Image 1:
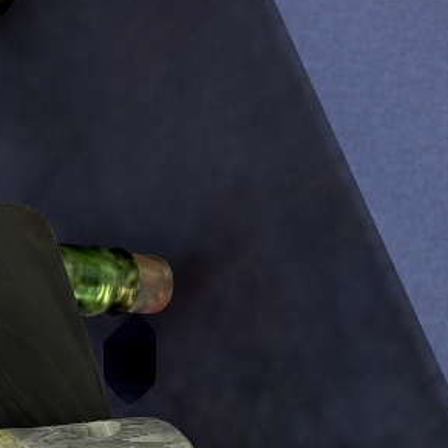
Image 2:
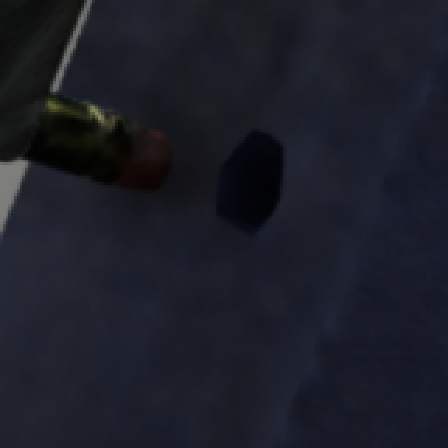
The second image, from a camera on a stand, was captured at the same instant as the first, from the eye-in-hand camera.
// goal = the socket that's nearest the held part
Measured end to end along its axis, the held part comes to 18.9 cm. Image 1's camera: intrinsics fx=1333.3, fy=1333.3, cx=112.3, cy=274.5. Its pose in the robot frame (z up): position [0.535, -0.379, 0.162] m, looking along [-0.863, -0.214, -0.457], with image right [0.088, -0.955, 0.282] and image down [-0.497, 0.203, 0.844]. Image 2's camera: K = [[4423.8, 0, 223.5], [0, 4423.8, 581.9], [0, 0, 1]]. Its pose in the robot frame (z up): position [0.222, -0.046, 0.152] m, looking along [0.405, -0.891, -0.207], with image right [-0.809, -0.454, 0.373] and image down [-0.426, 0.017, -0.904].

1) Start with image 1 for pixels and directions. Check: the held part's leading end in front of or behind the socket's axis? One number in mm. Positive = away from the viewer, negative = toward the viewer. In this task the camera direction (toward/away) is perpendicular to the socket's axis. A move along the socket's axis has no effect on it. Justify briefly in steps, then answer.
Image 1: leading end at (158, 284), socket at (129, 356)
Image 2: leading end at (156, 165), socket at (249, 186)
Let g be the gap along the axis, d the offset away from image 1's camera, and s the offset downward in image 1
s ≈ -8.0 mm
In image 1 it looks -2.9 mm out along the axis: 0.79 g + 0.61 d + 0.02 s = -2.9
In image 2 it looks 8.9 mm out along the axis: 0.82 g - 0.43 d - 0.38 s = 8.9
Solving: g = 2.9 mm, d = -8.2 mm
So: -8.2
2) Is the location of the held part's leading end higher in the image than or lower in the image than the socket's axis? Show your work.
Leading end at (158, 284), socket at (129, 356)
Gap along the axis ≈ 2.9 mm
Pushed straight in, it lands at (178, 286)
Its miss has a component of 72.4 px toward the top of the picture
Scale that way ≈ 9.0 px/mm
Offset = 72.4 / 9.0 = 8.0 mm
So: Higher
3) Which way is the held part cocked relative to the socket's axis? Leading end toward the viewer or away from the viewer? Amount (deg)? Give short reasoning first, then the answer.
If it were straight, the held part would be seen about 51° from end-on
It's seen about 50° from end-on
Its tail end leans 51 - 50 = 1° toward the viewer, so its leading end points away from the viewer
So: 1° away
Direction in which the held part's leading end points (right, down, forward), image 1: [0.79, 0.06, 0.61]
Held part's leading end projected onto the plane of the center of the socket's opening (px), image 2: (180, 173)
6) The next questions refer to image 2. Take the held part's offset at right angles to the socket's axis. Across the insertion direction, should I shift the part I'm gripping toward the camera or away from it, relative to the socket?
I should shift it toward the camera.
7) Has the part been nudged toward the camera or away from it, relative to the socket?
Away from it
